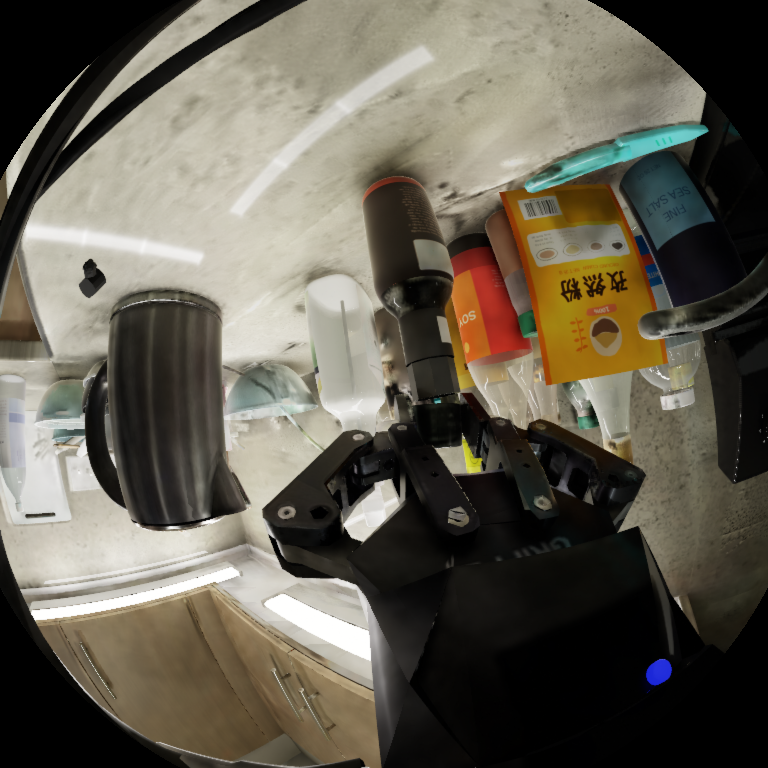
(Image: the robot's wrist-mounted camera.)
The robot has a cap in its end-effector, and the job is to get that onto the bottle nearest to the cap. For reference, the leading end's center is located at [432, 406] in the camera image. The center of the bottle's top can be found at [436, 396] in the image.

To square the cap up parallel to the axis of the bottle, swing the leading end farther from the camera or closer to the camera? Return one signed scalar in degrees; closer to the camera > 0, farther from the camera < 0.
4

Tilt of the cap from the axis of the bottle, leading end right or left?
right

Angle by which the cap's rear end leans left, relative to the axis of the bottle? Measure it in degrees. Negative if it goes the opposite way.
7

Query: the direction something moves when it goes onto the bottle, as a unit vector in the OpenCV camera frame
[-0.17, -0.98, 0.14]

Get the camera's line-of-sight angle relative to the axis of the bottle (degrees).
87

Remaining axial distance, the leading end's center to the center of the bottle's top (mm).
5 mm

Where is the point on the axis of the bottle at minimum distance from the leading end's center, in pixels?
[438, 405]

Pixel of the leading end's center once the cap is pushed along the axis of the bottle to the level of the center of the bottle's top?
[430, 398]
